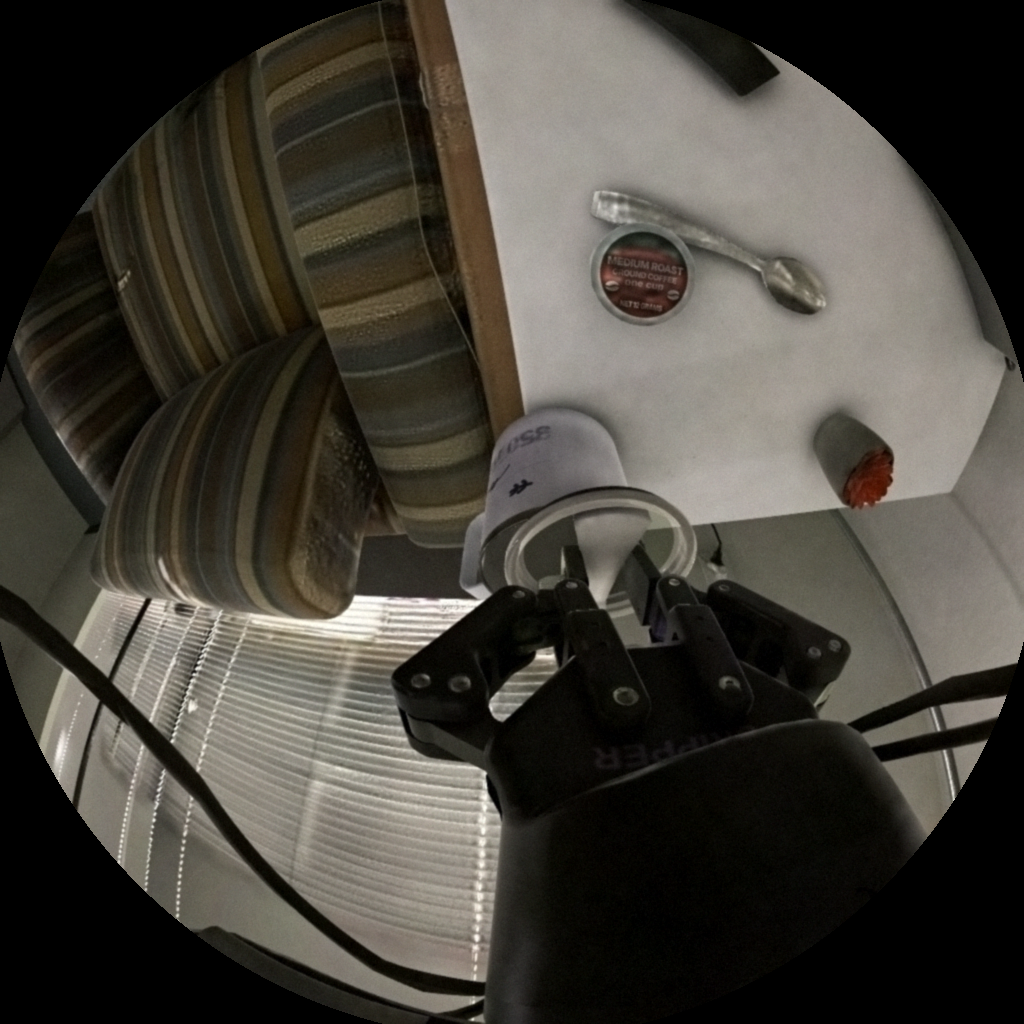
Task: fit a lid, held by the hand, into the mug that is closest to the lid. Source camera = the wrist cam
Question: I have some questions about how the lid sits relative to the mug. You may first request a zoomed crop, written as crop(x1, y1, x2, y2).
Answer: crop(380, 310, 810, 740)
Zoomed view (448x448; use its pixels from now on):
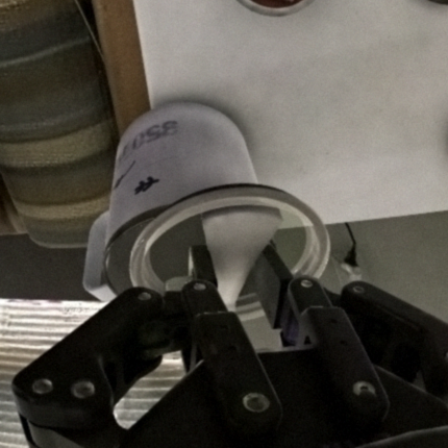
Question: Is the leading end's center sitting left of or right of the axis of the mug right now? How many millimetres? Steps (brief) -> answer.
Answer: Leading end at (229, 254), mug at (191, 274)
Gap along the axis ≈ 2.6 mm
Pushed straight in, it lands at (228, 249)
Its miss has a component of 39.7 px right
Scale that way ≈ 2.08 px/mm
Offset = 39.7 / 2.08 = 19.1 mm
=> Right, 19.1 mm
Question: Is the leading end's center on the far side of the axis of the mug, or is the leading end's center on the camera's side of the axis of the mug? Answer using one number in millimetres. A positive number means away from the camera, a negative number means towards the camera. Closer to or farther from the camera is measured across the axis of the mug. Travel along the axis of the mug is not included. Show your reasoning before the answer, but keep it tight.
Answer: Leading end at (229, 254), mug at (191, 274)
Gap along the axis ≈ 2.6 mm
Pushed straight in, it lands at (228, 249)
Its miss has a component of 20.3 px towards the camera
Scale that way ≈ 1.26 px/mm
Offset = 20.3 / 1.26 = 16.1 mm
=> -16.1
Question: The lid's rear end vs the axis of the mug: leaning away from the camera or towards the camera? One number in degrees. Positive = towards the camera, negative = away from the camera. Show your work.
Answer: If it were straight, the lid would be seen about 52° from end-on
It's seen about 51° from end-on
Its rear end leans 52 - 51 = 1° towards the camera, so its leading end points away from the camera
=> 1
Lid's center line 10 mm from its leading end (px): (231, 271)
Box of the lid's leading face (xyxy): [138, 182, 316, 303]
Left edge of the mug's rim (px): (107, 282)
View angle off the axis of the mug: 54°
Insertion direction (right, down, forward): [0.04, -0.70, 0.71]
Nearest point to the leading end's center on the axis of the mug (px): (191, 278)
